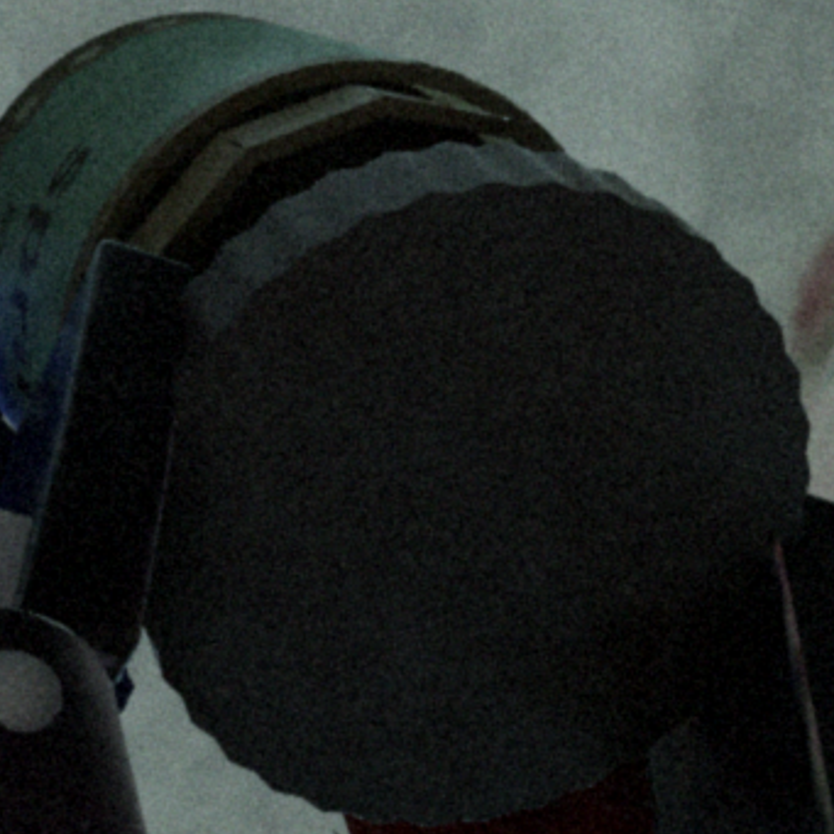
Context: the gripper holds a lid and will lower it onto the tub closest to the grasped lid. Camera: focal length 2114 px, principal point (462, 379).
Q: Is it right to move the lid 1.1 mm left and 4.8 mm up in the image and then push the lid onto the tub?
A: Not yet. Swing the lid's tail end 7° right and 8° up in the image, pivoting on its leading end. Then make that move, and guide it straight on.
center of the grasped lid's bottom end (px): (447, 465)
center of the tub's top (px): (397, 380)
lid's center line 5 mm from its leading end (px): (468, 494)
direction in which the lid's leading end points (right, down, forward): [-0.30, -0.37, 0.88]
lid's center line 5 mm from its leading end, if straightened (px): (475, 484)
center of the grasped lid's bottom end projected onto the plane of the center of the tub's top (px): (410, 441)
